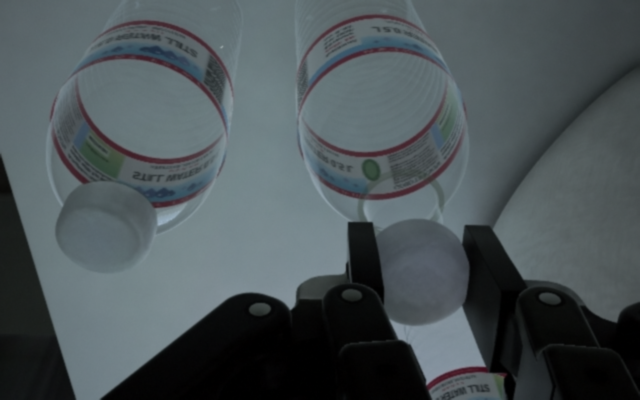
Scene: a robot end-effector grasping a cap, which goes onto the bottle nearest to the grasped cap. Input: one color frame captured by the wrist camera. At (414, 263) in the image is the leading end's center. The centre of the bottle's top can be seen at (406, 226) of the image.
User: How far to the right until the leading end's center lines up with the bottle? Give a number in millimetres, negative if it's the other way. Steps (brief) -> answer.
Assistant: Leading end at (414, 263), bottle at (406, 226)
Gap along the axis ≈ 16.6 mm
Pushed straight on, it lands at (404, 226)
Its miss has a component of 1.4 px to the left
Scale that way ≈ 3.33 px/mm
Offset = 1.4 / 3.33 = 0.4 mm
So: 0.4

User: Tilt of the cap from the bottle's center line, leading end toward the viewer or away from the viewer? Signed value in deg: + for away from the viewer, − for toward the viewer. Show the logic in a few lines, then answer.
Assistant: Leading end at (414, 263)
10 mm back along its center line: (419, 282)
If it were straight, that would be at (420, 289)
The difference has a component of 6.3 px toward the viewer
At about 2.63 px/mm, that's 6.3 / 2.63 = 2.4 mm
Its rear end leans asin(2.4 / 10) = 14° that way, so its leading end points away from the viewer
So: 14
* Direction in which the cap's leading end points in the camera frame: [0.01, -0.39, 0.92]
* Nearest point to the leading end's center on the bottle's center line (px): (416, 264)
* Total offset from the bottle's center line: 0.6 mm
